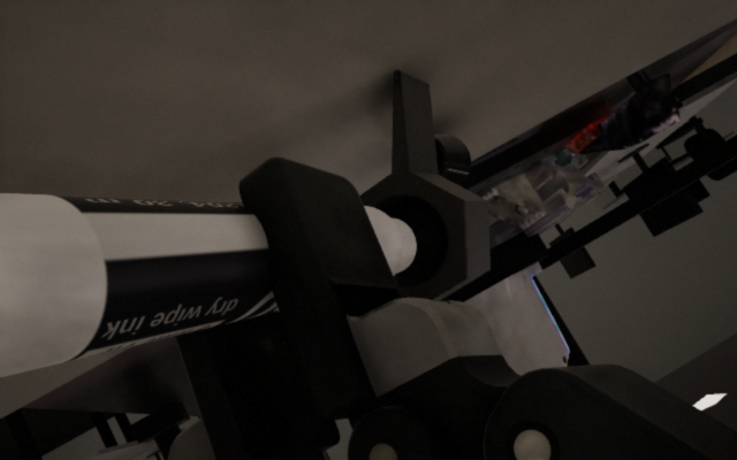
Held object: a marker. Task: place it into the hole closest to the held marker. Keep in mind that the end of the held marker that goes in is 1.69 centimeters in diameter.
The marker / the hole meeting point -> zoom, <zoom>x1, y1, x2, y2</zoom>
<zoom>210, 40, 510, 340</zoom>
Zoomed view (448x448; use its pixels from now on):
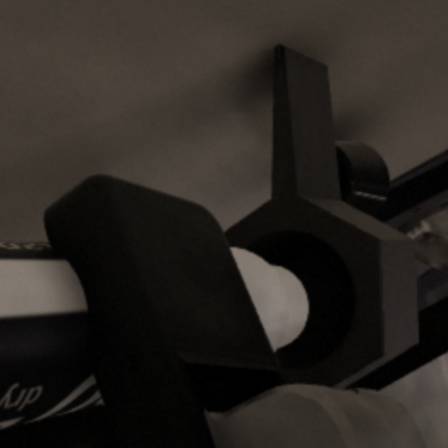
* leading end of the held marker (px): x=270, y=306
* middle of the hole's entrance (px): x=288, y=299
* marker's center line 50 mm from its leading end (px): x=64, y=327
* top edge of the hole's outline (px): x=278, y=231
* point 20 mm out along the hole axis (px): x=238, y=307
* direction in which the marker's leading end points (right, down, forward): [0.45, -0.02, 0.89]
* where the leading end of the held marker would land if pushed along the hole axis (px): x=305, y=301
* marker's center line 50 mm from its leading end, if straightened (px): x=89, y=334
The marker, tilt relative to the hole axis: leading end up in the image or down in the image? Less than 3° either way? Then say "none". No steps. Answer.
none
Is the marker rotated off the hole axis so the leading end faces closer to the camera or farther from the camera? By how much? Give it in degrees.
closer, 3°
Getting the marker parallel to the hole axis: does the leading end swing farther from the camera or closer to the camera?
farther
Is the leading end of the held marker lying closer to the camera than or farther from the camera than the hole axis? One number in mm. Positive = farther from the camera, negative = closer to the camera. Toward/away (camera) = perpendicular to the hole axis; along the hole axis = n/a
-2.7
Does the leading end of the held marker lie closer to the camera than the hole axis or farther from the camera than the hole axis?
closer
